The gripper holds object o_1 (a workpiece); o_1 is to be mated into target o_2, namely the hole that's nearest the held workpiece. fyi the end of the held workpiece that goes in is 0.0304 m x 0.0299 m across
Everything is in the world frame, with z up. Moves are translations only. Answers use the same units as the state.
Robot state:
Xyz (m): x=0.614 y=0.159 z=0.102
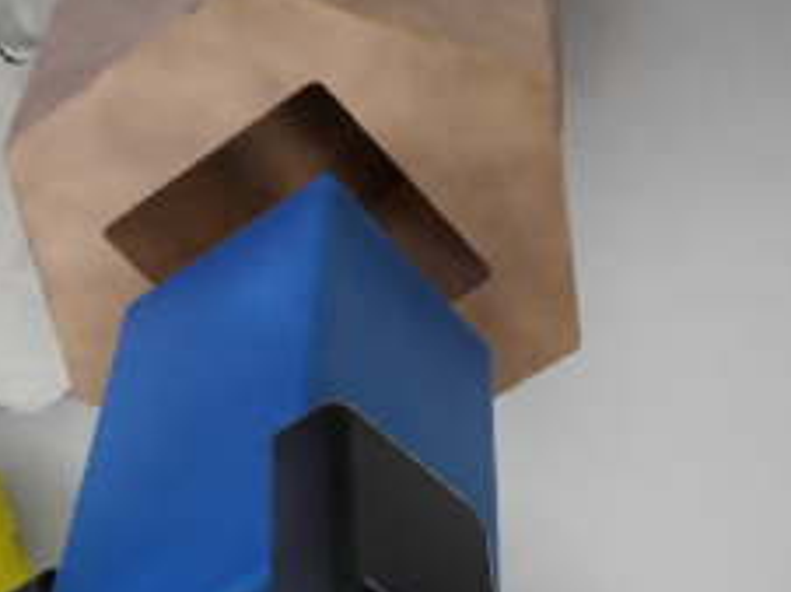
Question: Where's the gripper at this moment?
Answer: x=0.614 y=0.159 z=0.102

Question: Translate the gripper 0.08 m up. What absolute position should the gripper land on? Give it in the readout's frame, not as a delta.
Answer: x=0.614 y=0.159 z=0.182
